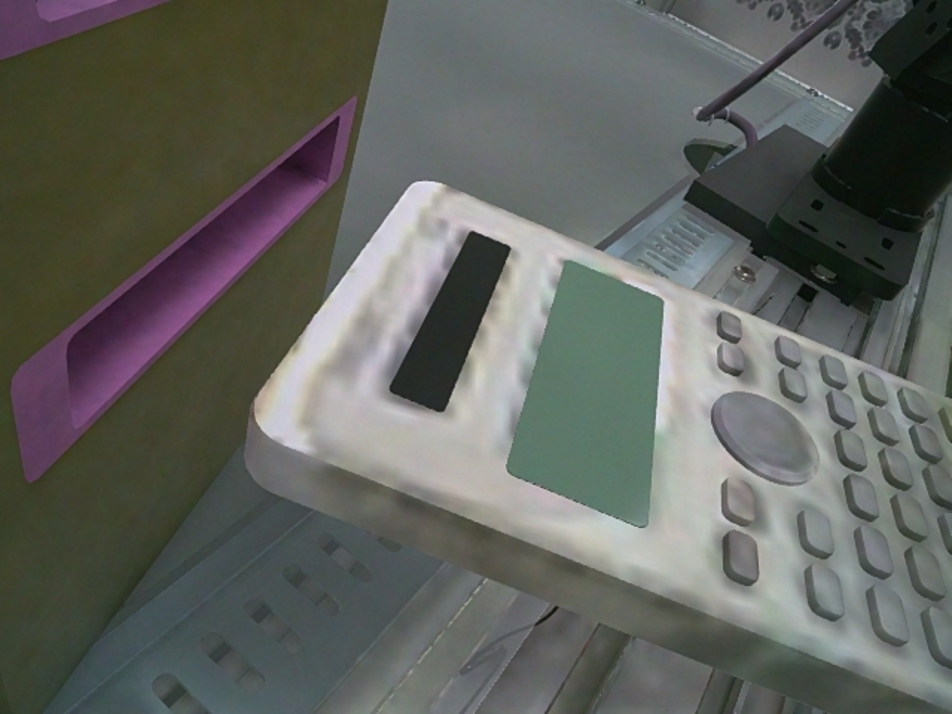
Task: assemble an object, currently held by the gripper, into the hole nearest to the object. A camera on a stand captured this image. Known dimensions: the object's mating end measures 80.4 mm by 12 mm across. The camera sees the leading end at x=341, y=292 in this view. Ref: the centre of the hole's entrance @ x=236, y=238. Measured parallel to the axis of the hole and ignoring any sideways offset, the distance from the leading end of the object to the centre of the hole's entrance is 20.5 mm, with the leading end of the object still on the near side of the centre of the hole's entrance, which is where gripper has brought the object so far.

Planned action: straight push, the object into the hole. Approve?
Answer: Yes. It's lined up and straight, so push it straight in.
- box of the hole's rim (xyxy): [64, 113, 341, 434]
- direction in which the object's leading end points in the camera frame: [-0.92, -0.38, -0.01]
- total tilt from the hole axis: 0.9 degrees
